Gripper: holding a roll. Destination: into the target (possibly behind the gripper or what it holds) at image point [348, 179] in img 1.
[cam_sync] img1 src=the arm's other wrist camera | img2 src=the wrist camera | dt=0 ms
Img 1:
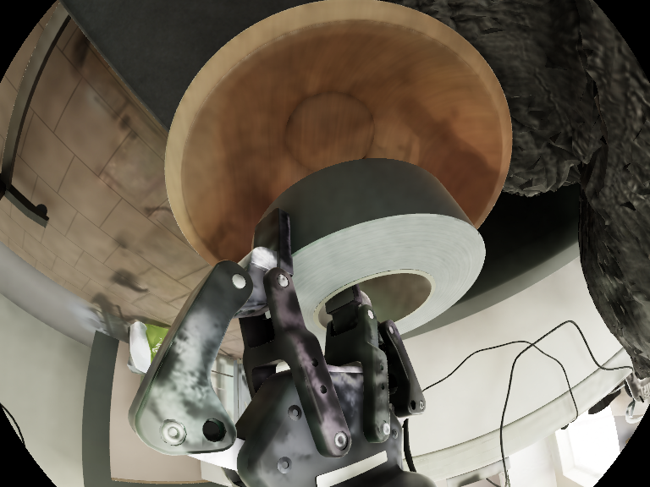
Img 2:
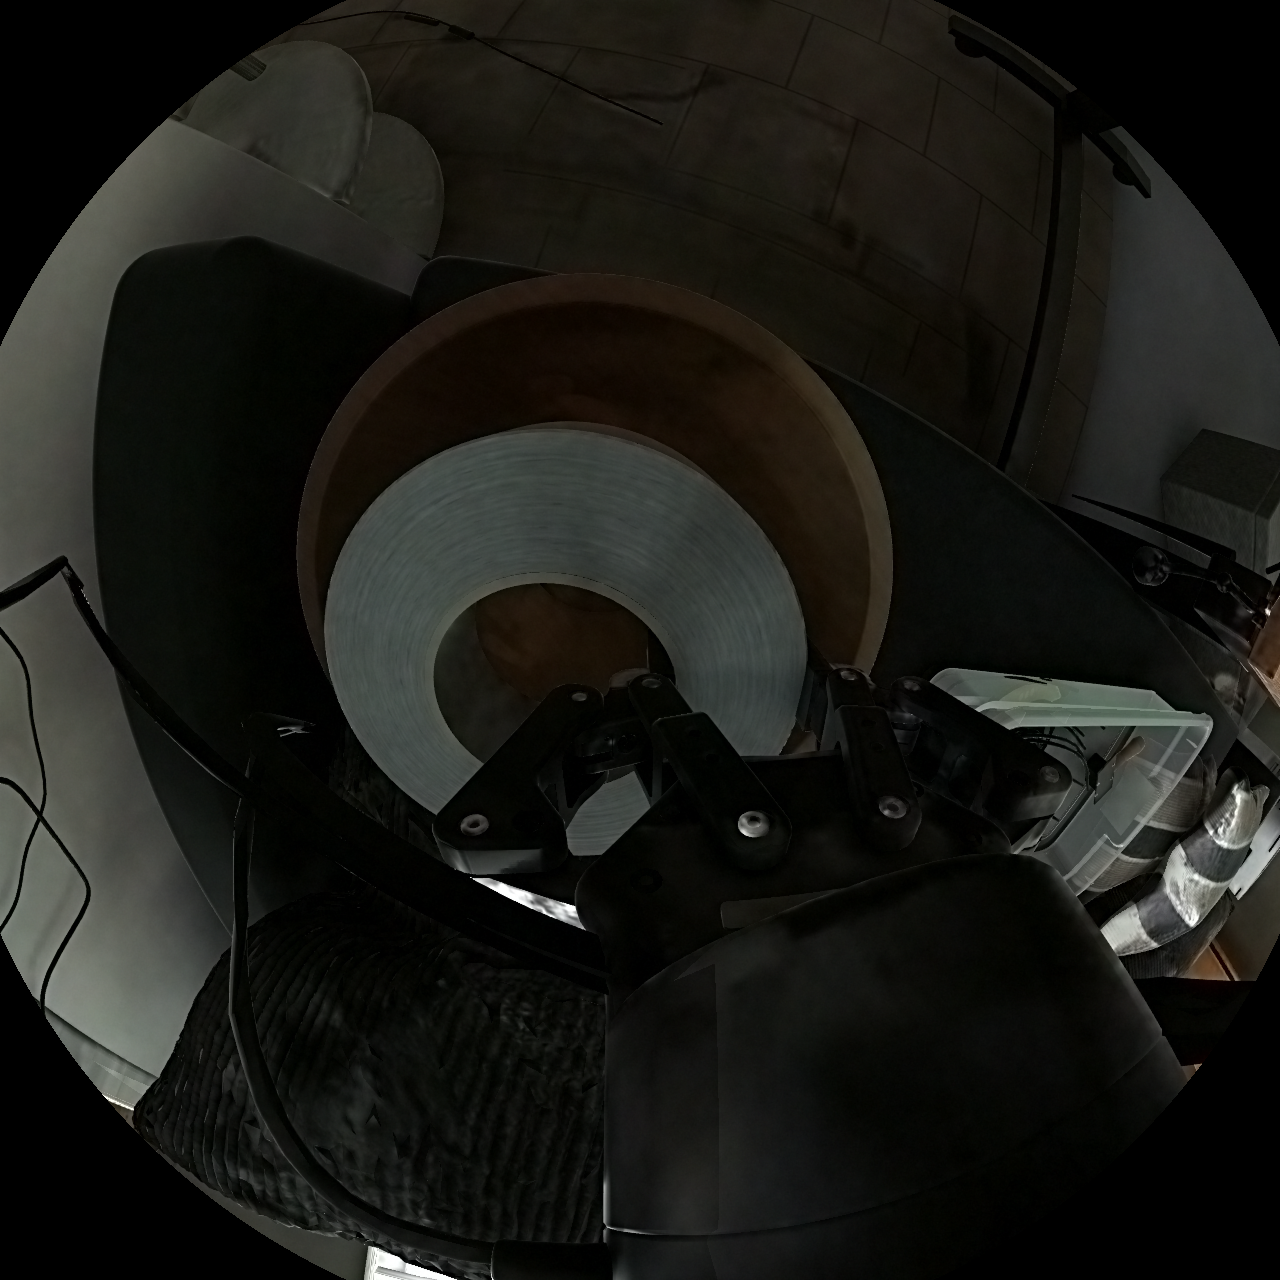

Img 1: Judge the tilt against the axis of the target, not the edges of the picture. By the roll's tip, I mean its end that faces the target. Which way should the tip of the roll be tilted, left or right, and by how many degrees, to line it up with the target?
Right, 2 degrees
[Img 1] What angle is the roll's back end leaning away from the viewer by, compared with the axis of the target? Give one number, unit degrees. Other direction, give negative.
-1
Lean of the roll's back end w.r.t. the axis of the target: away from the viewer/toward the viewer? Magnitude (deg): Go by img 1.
toward, 1 degree
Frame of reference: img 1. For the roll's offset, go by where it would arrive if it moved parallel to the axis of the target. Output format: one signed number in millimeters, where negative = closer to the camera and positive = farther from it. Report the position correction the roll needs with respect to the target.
-5.6
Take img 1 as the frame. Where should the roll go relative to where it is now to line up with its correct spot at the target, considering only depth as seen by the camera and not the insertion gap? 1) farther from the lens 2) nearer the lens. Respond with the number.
2
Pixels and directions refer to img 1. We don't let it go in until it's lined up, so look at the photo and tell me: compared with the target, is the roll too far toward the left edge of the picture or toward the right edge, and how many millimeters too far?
Toward the left edge, 10.9 mm
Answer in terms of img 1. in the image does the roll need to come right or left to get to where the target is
right
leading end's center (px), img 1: (358, 251)
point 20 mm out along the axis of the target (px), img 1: (353, 191)
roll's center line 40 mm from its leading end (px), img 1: (373, 297)
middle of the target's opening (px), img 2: (588, 587)
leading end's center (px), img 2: (569, 628)
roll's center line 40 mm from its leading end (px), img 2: (555, 685)
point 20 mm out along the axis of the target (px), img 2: (585, 600)
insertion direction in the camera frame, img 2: [-0.02, -0.44, 0.90]
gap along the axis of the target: 80.5 mm
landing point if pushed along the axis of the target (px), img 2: (586, 566)
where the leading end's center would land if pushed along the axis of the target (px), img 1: (339, 187)
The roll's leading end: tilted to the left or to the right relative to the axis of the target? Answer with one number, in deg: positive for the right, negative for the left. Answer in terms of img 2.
-1
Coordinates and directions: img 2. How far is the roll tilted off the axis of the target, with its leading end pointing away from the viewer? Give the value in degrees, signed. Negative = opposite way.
-2
